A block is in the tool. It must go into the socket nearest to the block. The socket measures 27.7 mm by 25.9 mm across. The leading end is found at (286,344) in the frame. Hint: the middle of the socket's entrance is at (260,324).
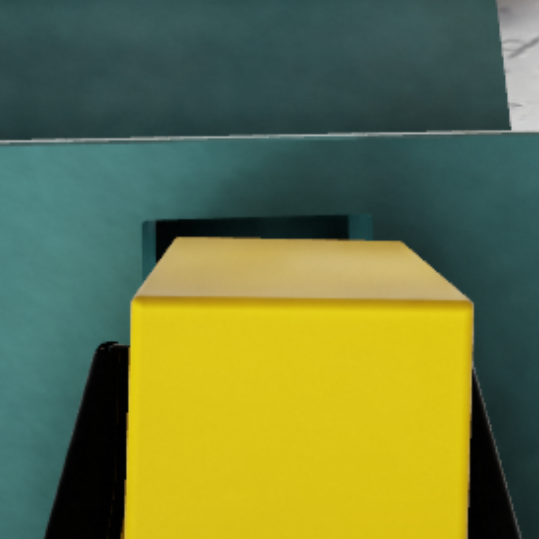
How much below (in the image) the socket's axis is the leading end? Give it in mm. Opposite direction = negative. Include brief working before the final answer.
Leading end at (286,344), socket at (260,324)
Gap along the axis ≈ 6.4 mm
Pushed straight in, it lands at (284,335)
Its miss has a component of 11.5 px down in the image
Scale that way ≈ 8.3 px/mm
Offset = 11.5 / 8.3 = 1.4 mm
Answer: 1.4
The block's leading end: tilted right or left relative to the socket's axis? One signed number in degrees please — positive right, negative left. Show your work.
Leading end at (286,344)
50 mm back along its center line: (301,459)
If it were straight, that would be at (319,455)
The difference has a component of 18.8 px left
At about 13.08 px/mm, that's 18.8 / 13.08 = 1.4 mm
Its back end leans asin(1.4 / 50) = 2° that way, so its leading end points right
Answer: 2
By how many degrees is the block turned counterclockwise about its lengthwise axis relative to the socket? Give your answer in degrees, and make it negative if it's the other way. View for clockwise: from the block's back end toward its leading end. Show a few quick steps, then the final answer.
Across its leading end, its midline runs from (171,343) to (400,345)
Matched to the socket, that would run from (171,349) to (400,340)
So it's rolled about 3° clockwise
Answer: -3
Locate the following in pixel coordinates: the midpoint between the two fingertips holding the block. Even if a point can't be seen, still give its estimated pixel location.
(289,401)
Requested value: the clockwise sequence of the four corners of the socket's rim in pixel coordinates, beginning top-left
(141,220), (372,213), (376,426), (145,438)
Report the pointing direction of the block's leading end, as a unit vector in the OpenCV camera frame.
[-0.11, 0.00, 0.99]
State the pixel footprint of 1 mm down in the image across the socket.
8.3
